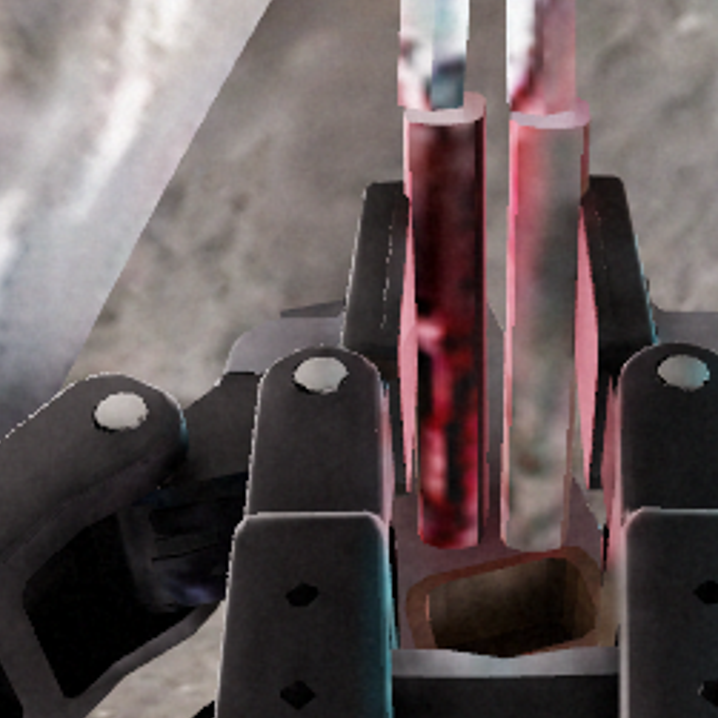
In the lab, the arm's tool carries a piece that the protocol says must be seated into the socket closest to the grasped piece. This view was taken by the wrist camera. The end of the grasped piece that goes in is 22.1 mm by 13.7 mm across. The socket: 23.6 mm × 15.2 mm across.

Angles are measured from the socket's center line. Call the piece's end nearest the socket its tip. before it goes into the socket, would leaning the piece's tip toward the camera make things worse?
yes
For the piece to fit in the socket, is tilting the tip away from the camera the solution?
Yes
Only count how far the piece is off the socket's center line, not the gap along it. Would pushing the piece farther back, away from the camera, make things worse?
Yes
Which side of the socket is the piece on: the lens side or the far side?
the far side
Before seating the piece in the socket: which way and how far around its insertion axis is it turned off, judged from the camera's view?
clockwise 18°
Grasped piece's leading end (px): (493, 522)
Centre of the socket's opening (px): (511, 610)
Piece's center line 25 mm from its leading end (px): (496, 378)
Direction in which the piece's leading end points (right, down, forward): [0.00, 0.93, 0.37]
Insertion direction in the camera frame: [0.01, 0.83, 0.55]
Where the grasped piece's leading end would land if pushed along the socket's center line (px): (493, 535)
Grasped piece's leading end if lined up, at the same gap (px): (511, 598)
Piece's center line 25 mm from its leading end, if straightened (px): (495, 402)
